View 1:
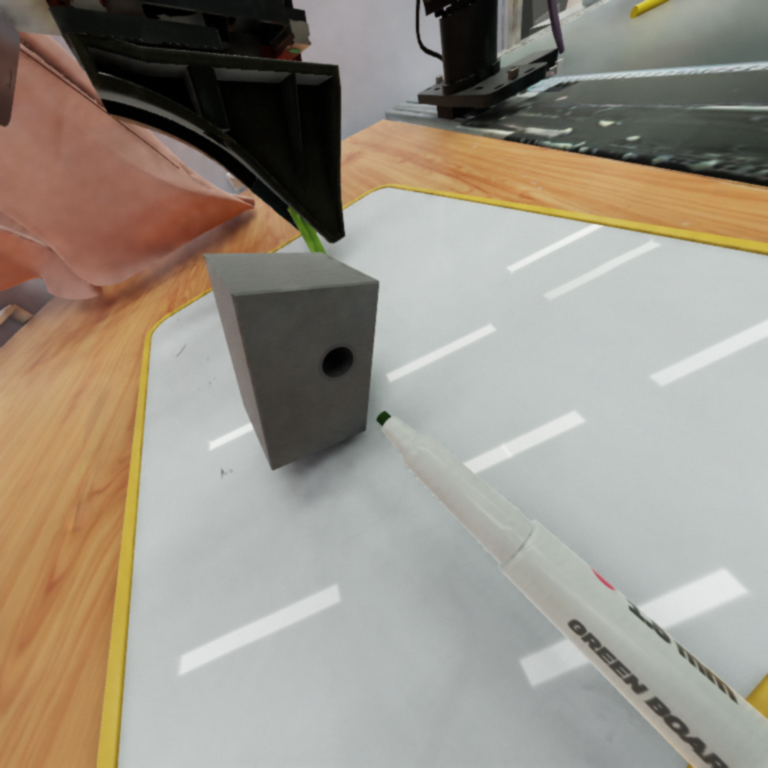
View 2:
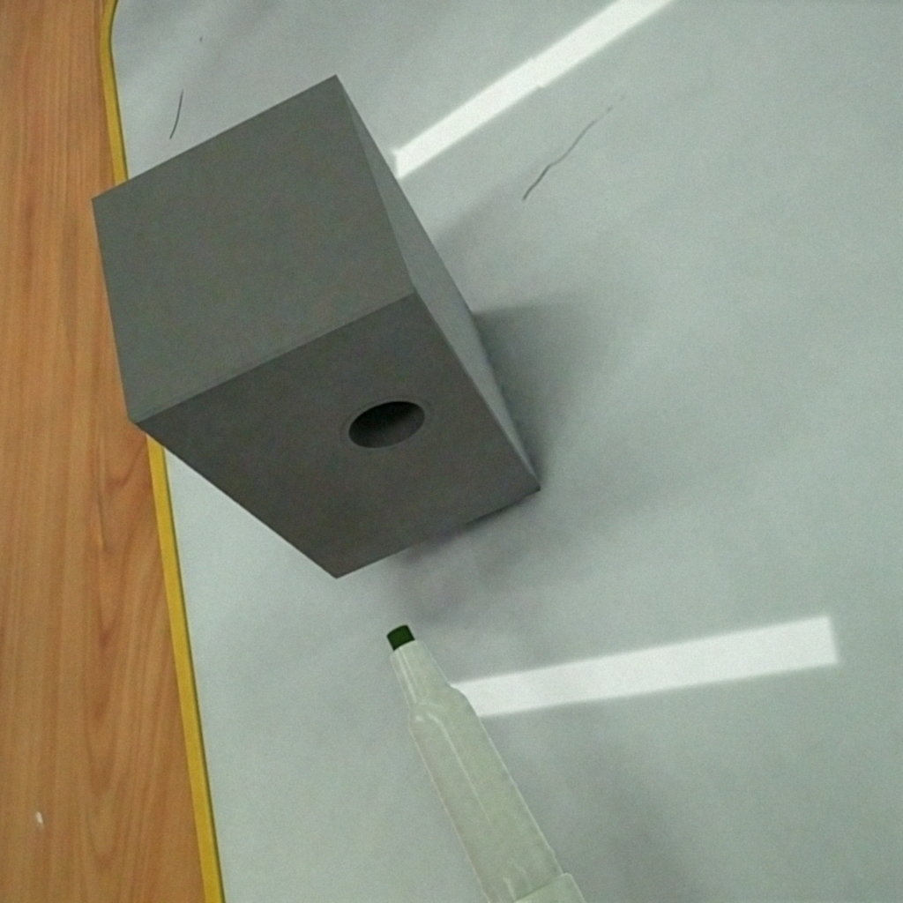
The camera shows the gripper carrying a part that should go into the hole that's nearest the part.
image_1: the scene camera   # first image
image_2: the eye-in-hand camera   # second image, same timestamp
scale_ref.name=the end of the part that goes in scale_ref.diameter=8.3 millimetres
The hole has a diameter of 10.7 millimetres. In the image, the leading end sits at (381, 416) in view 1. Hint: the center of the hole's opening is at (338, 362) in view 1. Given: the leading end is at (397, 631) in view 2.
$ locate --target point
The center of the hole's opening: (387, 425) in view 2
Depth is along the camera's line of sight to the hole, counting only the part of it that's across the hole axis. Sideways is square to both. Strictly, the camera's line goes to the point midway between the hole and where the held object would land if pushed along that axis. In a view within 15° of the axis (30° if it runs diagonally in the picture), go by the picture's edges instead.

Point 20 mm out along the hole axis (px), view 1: (374, 398)
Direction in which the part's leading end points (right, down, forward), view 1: [-0.68, -0.57, 0.46]
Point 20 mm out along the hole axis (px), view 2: (427, 551)
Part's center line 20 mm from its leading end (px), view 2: (475, 786)
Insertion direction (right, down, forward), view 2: [-0.29, -0.82, 0.50]
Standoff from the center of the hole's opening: 30.2 mm
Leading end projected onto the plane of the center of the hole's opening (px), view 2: (338, 427)
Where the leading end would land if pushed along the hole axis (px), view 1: (321, 353)
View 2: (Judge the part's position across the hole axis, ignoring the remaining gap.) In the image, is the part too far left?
Yes
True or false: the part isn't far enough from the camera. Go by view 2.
True
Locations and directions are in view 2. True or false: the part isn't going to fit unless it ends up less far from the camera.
False
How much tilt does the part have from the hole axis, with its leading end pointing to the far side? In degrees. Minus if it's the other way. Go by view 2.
-5
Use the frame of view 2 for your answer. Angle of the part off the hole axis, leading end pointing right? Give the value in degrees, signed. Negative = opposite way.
-10
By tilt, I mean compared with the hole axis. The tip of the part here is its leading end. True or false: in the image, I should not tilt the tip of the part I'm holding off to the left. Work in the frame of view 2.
True
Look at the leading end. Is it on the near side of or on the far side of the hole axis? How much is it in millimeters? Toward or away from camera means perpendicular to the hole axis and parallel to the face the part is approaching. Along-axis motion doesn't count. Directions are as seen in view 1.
Near side, 6.8 mm
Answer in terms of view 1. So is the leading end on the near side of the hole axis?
Yes
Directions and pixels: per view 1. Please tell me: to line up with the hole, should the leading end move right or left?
Right
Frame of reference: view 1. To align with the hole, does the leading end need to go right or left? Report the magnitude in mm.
Right, 1.7 mm
